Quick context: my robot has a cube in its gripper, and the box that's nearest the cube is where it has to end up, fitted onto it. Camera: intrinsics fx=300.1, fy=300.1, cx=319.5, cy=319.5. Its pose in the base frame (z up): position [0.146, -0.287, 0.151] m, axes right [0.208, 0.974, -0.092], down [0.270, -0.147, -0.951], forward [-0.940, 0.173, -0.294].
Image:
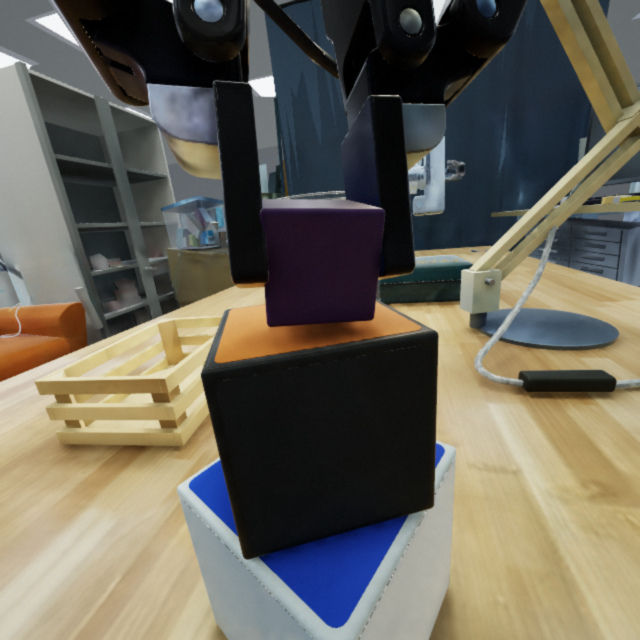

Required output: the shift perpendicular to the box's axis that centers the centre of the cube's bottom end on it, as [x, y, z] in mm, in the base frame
[-9.0, -0.8, 0.0]

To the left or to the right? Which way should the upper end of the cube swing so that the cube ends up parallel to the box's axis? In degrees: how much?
Left, 5.8°

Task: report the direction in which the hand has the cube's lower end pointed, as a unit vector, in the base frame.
[-0.17, -0.08, -0.98]

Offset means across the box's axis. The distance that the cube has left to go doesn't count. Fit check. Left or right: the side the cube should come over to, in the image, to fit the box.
Left

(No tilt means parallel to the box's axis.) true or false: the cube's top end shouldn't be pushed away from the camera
false

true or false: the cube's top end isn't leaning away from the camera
true

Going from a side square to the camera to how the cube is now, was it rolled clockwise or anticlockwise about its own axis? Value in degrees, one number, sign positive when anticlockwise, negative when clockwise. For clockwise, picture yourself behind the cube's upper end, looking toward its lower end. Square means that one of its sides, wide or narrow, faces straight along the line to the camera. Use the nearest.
9.8

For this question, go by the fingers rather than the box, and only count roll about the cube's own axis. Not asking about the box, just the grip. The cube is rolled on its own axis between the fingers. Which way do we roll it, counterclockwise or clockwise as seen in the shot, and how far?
Counterclockwise, 2.1°

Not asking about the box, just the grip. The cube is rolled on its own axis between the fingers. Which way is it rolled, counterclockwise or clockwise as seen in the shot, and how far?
Clockwise, 2.1°

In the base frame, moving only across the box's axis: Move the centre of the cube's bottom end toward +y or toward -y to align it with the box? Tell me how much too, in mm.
-y, 1 mm

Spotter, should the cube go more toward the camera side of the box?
No

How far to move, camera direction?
9 mm away from the camera.

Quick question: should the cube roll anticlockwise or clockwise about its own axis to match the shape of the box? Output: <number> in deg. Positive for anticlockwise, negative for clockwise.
1.7
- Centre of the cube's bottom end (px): x=313, y=304
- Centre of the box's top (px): x=307, y=317
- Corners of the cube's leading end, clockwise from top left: x=264, y=290, x=346, y=286, x=374, y=321, x=267, y=329
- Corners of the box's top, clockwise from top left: x=223, y=308, x=362, y=289, x=441, y=330, x=198, y=371
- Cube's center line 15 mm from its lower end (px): x=314, y=247
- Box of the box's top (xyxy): [198, 289, 441, 371]
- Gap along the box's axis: 6 mm
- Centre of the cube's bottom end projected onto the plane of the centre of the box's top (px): x=315, y=325
